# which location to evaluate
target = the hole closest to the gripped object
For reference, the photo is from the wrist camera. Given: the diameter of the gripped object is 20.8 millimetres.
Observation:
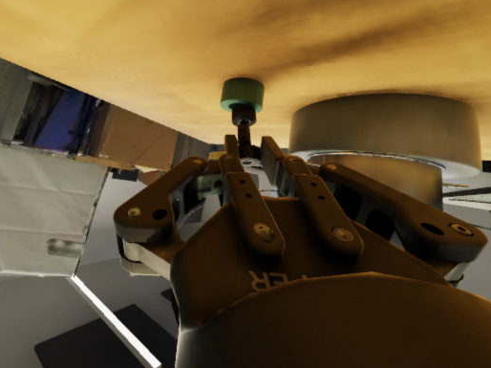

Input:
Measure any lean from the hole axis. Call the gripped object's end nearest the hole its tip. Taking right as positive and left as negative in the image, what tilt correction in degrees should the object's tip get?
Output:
9.8°
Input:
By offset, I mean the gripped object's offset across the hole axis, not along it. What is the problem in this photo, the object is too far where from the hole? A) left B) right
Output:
B
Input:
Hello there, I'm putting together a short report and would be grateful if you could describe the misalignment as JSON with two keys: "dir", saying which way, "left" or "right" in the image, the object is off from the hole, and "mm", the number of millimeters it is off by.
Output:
{"dir": "right", "mm": 3}
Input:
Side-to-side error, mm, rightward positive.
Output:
3 mm
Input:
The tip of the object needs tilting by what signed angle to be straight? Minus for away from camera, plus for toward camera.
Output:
+16.4°
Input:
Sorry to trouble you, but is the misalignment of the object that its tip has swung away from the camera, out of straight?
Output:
Yes
